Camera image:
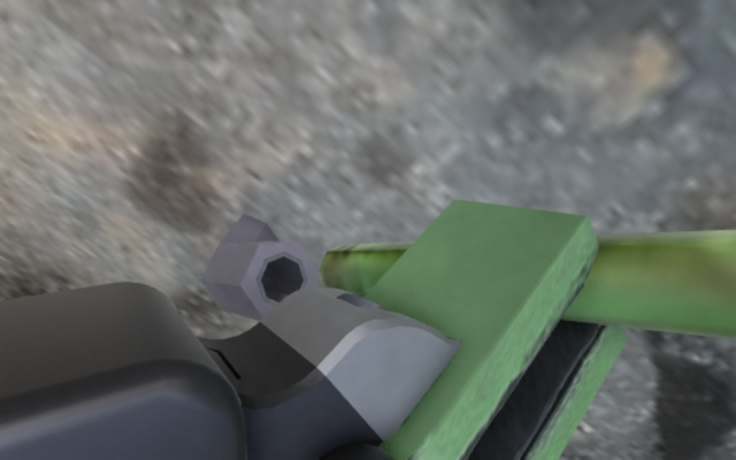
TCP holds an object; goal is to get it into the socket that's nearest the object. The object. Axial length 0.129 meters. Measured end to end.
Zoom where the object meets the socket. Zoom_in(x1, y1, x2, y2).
zoom_in(190, 180, 400, 390)
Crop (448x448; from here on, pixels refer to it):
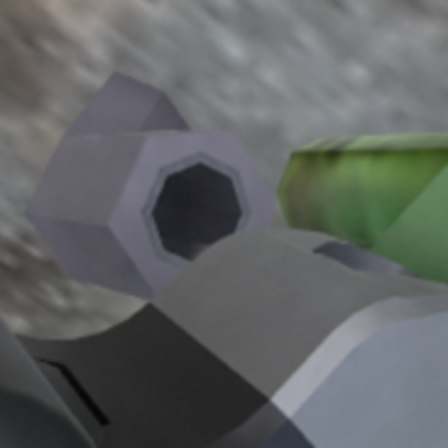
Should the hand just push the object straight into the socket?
Not yet. Tilt the object's tail end 4.3° closer to the camera, pivoting on its leading end. Shift the object 3.8 mm down in the image and 3.9 mm farther from the camera. Then push it straight in.
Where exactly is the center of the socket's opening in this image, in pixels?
(198, 212)
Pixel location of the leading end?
(313, 192)
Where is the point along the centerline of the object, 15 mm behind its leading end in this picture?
(404, 195)
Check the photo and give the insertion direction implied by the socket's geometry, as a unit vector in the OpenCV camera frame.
[-0.64, 0.05, 0.77]
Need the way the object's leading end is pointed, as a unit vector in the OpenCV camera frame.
[-0.69, 0.05, 0.72]
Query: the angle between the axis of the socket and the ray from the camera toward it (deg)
28.0°
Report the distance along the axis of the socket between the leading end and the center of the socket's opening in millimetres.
35.0 mm
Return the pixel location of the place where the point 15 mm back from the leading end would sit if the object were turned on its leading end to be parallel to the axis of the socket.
(396, 196)
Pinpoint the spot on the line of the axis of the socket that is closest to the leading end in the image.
(337, 226)
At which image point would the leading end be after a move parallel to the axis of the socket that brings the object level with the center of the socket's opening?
(177, 185)
